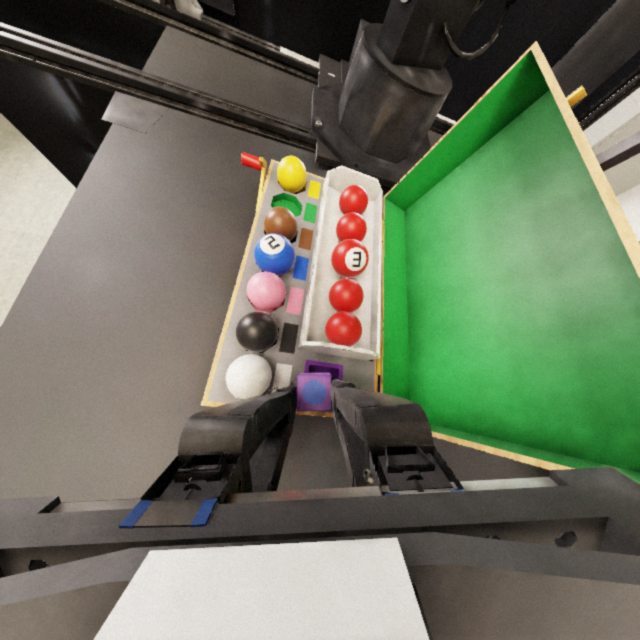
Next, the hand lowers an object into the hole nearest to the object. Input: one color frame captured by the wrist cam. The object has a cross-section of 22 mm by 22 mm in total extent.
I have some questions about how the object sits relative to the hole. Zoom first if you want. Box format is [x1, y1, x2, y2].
[260, 350, 360, 450]
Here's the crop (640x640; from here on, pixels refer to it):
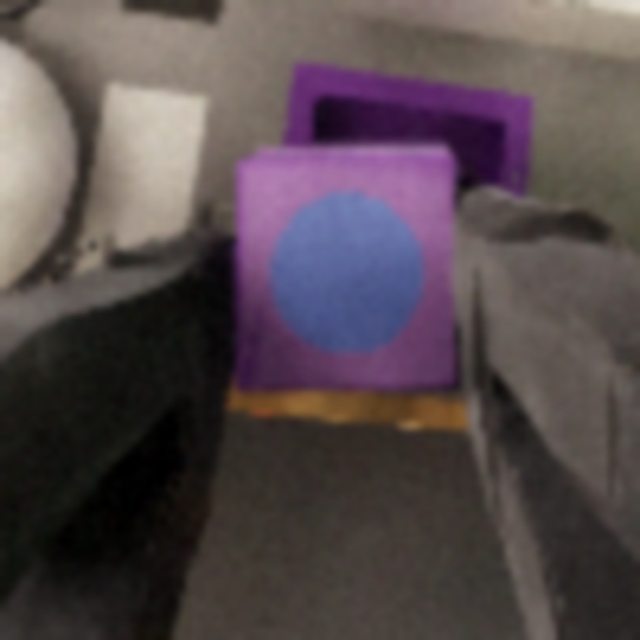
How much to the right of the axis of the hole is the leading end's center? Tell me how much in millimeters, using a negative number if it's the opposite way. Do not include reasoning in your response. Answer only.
-8
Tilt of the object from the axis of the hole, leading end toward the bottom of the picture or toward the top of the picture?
up
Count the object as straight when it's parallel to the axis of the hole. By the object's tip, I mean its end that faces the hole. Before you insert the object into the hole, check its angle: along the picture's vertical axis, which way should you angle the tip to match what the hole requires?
Down
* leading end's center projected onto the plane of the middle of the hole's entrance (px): x=339, y=242
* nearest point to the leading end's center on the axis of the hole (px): x=420, y=211
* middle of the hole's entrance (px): x=402, y=210
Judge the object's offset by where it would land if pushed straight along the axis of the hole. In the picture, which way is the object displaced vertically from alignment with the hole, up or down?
Down
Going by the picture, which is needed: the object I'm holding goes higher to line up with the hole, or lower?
higher
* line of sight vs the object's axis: 7°
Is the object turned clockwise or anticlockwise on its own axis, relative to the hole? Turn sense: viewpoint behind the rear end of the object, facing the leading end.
anticlockwise
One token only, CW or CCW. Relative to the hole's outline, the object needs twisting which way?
CW
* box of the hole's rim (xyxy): [286, 91, 509, 331]
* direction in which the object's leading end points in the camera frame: [0.01, 0.22, 0.98]
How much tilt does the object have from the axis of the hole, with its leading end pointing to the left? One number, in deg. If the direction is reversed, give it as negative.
-15
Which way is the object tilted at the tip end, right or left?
Right
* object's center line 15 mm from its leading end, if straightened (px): x=388, y=250
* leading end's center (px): x=354, y=244
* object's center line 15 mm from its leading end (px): x=349, y=262
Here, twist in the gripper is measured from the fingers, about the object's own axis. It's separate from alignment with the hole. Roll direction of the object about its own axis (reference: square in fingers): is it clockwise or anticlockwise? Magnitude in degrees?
2° clockwise
